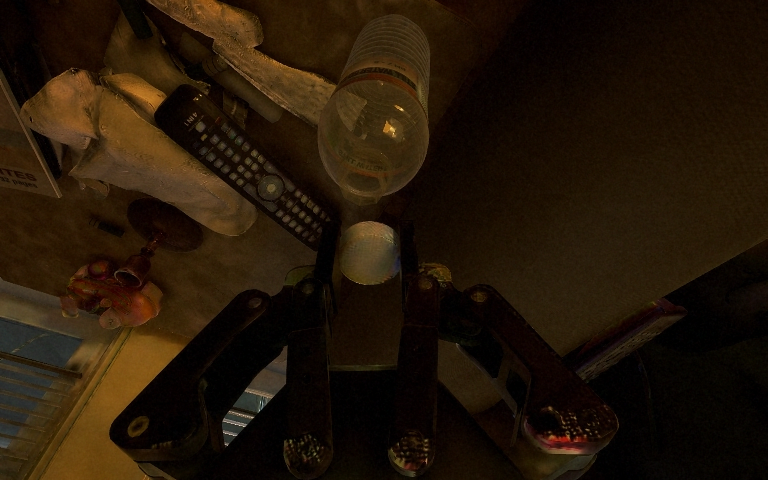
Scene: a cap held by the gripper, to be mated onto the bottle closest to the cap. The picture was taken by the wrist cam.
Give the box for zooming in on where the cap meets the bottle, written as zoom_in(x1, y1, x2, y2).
zoom_in(320, 140, 470, 290)
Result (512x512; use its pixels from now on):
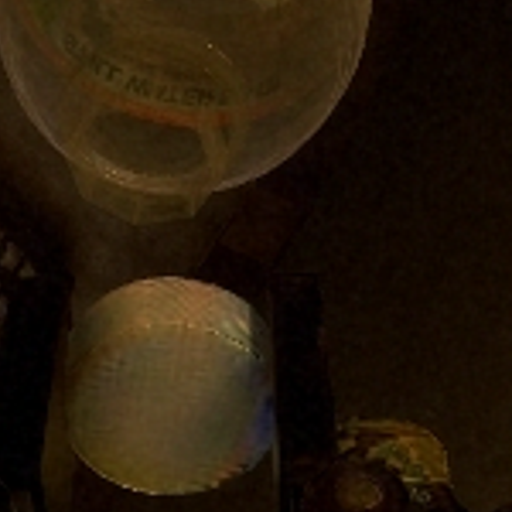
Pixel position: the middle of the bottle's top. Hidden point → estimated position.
(142, 164)
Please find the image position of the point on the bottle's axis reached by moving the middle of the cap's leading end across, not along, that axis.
(105, 323)
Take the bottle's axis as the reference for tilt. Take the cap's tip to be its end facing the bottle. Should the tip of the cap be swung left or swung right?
It should be swung right.
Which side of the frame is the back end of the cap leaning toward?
Right
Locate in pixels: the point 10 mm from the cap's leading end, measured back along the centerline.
(170, 414)
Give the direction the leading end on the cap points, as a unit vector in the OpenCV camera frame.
[-0.01, -0.59, 0.81]
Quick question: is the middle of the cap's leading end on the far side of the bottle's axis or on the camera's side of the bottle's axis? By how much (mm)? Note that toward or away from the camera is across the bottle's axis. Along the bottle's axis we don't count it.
5.6 mm to the far side
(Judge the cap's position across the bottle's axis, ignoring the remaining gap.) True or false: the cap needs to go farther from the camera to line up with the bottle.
False
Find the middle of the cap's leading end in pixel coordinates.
(171, 367)
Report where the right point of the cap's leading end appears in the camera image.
(278, 383)
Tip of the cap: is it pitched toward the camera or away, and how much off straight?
Away, 9.5°
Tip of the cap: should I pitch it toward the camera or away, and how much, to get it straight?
Toward, 9.5°
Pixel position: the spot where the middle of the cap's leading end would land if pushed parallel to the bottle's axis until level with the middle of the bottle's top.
(200, 206)
